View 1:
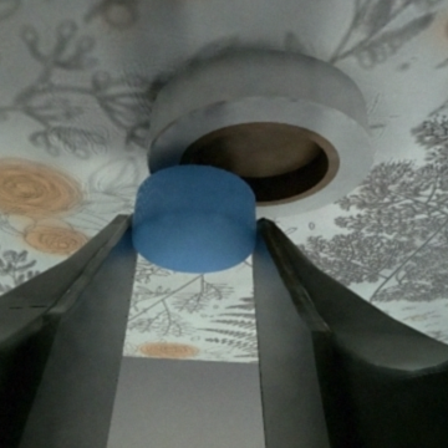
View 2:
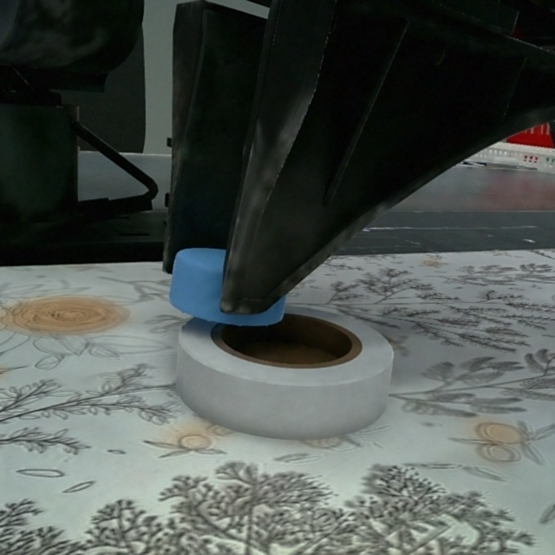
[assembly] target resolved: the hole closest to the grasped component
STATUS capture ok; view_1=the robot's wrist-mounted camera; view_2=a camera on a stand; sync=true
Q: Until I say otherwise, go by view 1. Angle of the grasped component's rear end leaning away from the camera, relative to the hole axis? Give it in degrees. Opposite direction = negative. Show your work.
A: Leading end at (195, 201)
10 mm back along its center line: (193, 232)
If it were straight, that would be at (194, 234)
The difference has a component of 1.9 px closer to the camera
At about 1.66 px/mm, that's 1.9 / 1.66 = 1.1 mm
Its rear end leans asin(1.1 / 10) = 6° that way, so its leading end points farther from the camera
Answer: -6

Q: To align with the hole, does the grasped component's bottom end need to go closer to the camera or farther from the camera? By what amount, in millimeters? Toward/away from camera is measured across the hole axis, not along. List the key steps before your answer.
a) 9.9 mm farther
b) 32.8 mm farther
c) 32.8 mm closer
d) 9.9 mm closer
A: View 1: leading end at (195, 201), hole at (258, 169)
View 2: leading end at (226, 308), hole at (286, 337)
Let g be the gap along the axis, d the offset away from view 1's camera, and s the offset to the right in view 1
s ≈ -16.8 mm
In view 1 it looks 8.0 mm out along the axis: 0.85 g + 0.53 d + 0.04 s = 8.0
In view 2 it looks -17.8 mm across the axis (right is positive): -0.81 d + 0.58 s = -17.8
Solving: g = 4.0 mm, d = 9.9 mm
Answer: d
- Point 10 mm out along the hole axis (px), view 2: (289, 302)
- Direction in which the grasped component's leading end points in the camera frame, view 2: [-0.17, 0.96, 0.20]
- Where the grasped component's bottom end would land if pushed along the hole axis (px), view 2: (225, 321)
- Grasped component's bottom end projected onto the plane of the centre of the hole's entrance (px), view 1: (196, 188)

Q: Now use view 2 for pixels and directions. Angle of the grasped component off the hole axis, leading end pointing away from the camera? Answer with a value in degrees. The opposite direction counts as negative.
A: -4

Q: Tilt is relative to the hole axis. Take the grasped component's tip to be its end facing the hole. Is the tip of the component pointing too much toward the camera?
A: Yes
